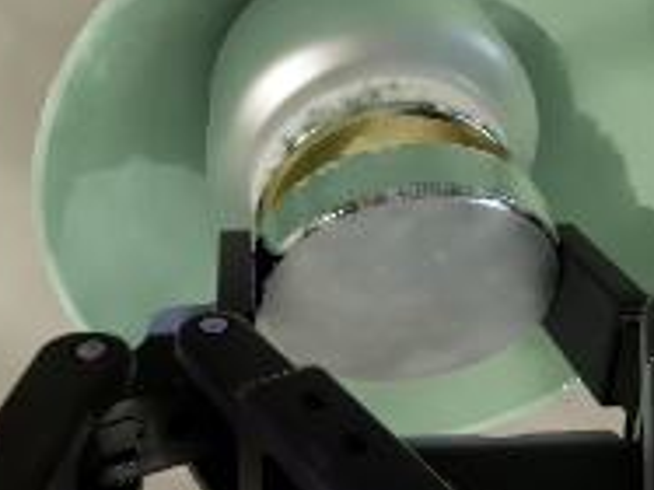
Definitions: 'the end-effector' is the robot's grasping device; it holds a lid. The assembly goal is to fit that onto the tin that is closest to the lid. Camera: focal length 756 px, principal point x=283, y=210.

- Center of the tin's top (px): x=390, y=220
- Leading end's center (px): x=399, y=252
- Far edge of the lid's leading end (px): x=424, y=331
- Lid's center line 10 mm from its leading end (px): x=406, y=288
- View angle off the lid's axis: 50°
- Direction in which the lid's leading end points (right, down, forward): [-0.05, -0.72, 0.70]
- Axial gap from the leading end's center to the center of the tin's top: 5.5 mm
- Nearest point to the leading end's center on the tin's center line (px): x=394, y=235
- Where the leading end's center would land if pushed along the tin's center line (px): x=394, y=237
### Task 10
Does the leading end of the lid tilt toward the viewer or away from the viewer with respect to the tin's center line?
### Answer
Toward
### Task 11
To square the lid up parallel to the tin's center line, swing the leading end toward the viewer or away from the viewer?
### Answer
Away
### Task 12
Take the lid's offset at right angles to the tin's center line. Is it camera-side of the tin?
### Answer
No.
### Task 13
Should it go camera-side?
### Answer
Yes.
